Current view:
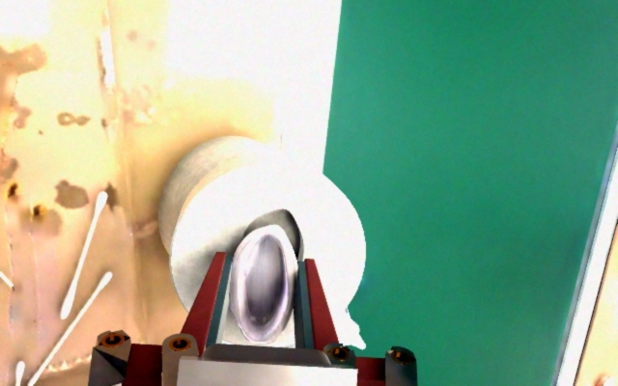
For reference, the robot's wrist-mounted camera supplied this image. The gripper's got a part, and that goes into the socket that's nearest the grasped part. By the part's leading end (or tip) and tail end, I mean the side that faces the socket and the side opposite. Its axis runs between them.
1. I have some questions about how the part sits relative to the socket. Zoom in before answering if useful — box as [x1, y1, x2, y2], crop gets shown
[160, 170, 360, 370]
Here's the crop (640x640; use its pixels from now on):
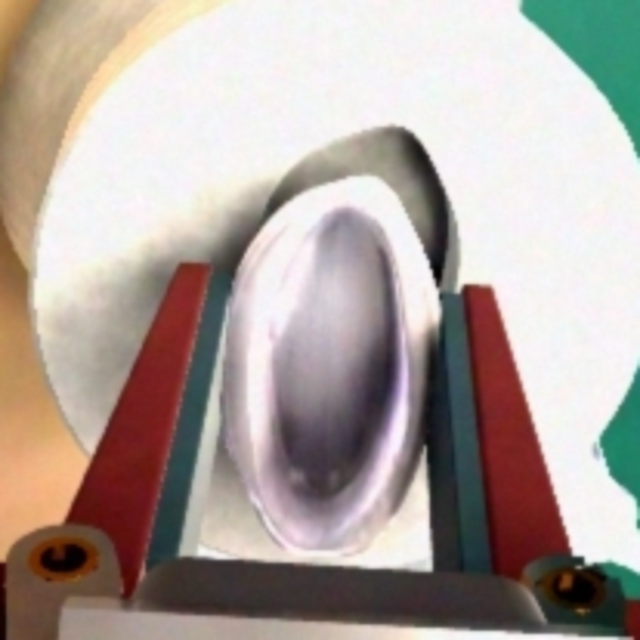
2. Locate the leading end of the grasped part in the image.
[331, 340]
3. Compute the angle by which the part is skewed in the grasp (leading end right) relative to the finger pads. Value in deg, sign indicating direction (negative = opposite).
0
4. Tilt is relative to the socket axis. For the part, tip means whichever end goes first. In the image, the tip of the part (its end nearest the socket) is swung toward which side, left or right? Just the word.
right
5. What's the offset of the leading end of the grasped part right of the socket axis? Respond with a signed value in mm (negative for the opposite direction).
-5
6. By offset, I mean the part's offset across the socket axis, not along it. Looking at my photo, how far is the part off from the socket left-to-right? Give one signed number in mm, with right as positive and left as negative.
-5 mm
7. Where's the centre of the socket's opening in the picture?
[354, 289]
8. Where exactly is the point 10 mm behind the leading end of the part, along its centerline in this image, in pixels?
[330, 361]
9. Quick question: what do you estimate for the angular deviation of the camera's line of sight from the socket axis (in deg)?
22
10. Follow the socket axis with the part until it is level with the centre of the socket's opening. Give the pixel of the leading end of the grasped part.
[328, 327]
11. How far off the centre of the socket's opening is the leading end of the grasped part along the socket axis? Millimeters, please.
5 mm
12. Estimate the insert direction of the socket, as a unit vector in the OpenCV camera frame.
[-0.17, -0.22, 0.96]
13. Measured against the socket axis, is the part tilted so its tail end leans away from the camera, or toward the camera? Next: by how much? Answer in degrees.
8 degrees toward
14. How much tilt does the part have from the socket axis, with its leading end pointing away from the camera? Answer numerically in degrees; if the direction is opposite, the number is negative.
8
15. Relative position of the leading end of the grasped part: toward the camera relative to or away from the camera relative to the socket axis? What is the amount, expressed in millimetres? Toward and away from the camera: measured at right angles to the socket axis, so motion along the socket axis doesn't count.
5 mm away
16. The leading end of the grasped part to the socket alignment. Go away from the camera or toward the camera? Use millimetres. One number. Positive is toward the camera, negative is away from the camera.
5
